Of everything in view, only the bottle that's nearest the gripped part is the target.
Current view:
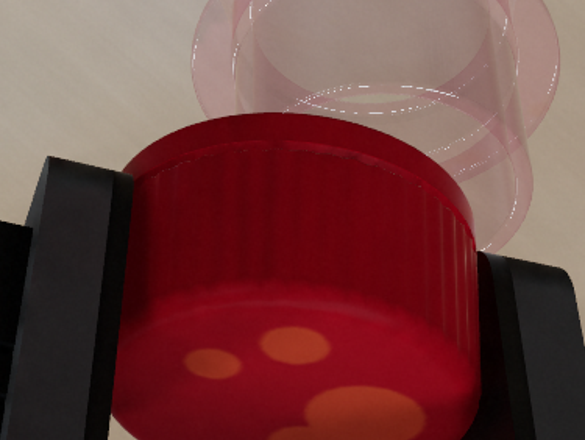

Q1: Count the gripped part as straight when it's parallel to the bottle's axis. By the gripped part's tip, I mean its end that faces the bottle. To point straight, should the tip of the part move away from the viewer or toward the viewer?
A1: away
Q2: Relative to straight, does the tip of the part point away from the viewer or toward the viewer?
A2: toward
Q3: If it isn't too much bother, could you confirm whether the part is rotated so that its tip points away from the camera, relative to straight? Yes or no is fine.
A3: No
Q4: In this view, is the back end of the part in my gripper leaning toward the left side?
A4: Yes
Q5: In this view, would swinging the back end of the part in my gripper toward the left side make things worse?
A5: Yes
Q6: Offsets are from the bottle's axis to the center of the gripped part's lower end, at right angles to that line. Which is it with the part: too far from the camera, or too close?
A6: Too close to the camera, 2.0 mm.
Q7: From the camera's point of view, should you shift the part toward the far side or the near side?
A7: The far side
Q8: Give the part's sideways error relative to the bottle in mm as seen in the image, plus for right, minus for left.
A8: -7.6 mm
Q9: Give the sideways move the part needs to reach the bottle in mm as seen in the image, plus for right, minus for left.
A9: +7.6 mm
